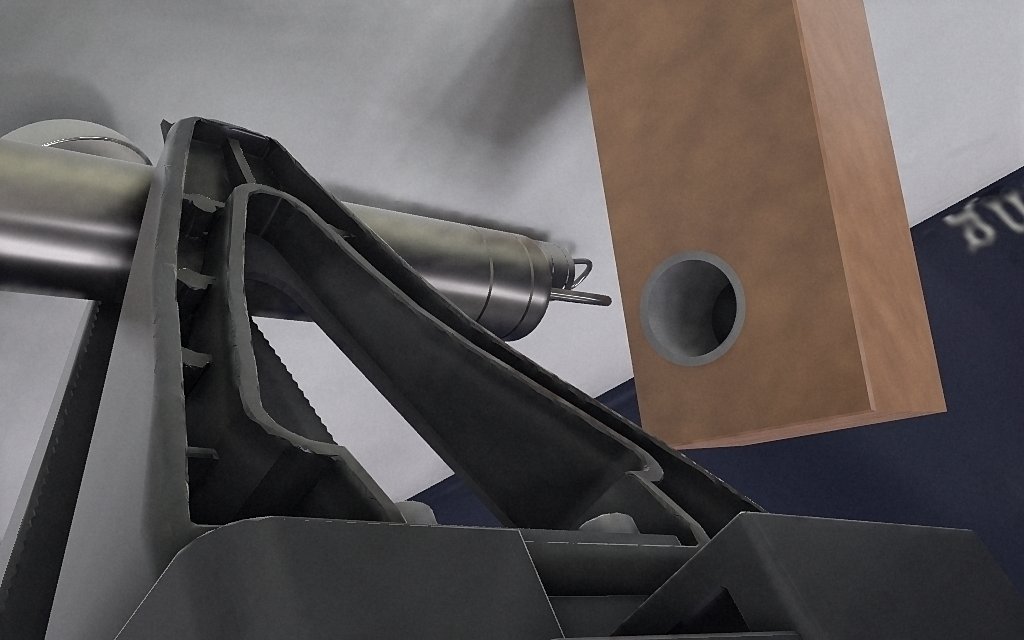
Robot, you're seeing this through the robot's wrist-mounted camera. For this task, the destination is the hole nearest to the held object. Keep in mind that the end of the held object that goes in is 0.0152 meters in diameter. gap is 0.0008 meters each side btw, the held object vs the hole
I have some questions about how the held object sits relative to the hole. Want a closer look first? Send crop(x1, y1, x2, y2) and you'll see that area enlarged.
crop(450, 110, 850, 510)
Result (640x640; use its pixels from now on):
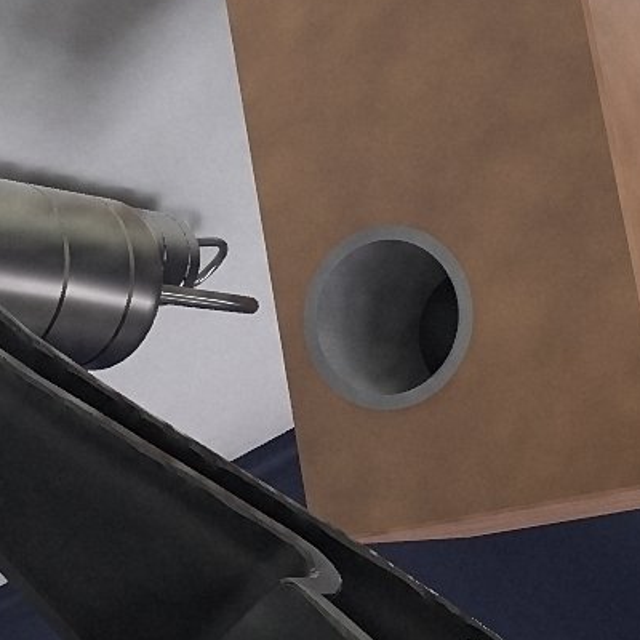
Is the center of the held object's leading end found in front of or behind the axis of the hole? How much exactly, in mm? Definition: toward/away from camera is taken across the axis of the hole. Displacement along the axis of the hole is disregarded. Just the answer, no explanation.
1 mm behind
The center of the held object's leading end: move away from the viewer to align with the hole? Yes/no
no
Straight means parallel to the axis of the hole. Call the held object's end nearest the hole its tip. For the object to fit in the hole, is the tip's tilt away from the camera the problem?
No
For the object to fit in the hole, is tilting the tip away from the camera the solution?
Yes
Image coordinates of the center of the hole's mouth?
(385, 317)
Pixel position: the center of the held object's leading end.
(233, 304)
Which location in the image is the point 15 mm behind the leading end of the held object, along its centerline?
(120, 287)
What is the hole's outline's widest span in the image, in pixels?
156
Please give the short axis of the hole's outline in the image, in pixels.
141
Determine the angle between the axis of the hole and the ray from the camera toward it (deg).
25.6
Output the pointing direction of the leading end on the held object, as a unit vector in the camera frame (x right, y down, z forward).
[0.72, 0.09, 0.69]
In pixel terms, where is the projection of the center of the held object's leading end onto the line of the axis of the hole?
(241, 293)
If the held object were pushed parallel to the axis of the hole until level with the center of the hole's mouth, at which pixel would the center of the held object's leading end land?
(378, 326)
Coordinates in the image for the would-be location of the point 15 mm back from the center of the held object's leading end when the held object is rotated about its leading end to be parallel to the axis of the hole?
(149, 291)
